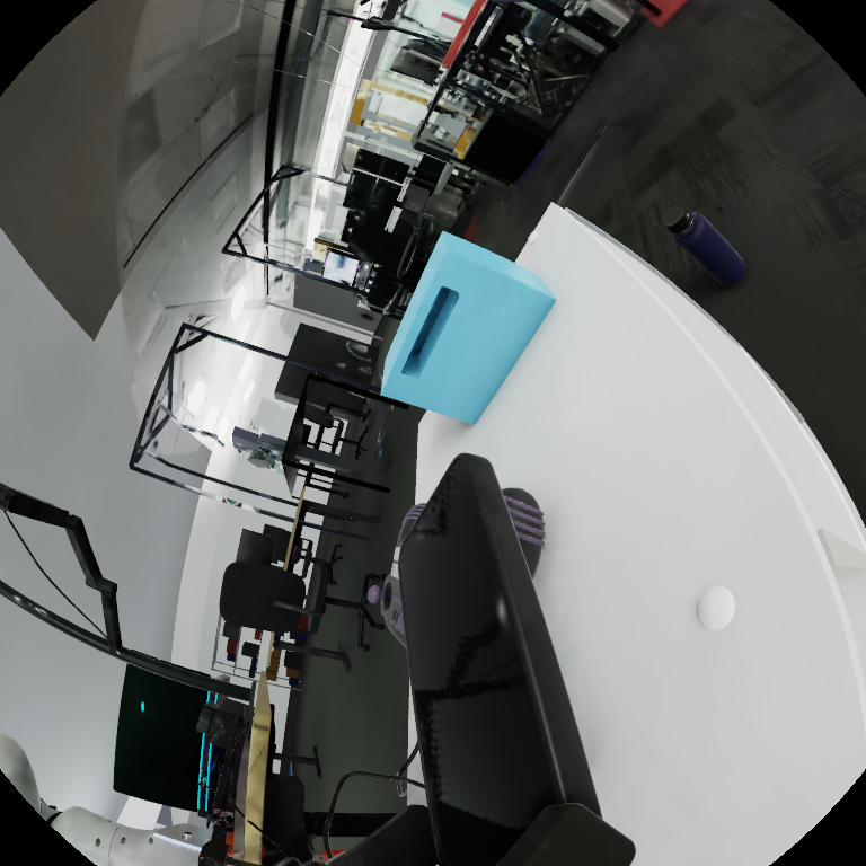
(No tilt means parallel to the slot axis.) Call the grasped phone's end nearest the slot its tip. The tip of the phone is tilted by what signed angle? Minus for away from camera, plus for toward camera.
-4°
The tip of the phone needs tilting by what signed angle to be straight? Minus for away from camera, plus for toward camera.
+4°
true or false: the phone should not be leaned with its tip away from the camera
true
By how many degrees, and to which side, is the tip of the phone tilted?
6° to the left
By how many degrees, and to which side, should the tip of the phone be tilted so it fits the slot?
6° to the right
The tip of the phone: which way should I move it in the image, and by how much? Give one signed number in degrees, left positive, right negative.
-6°
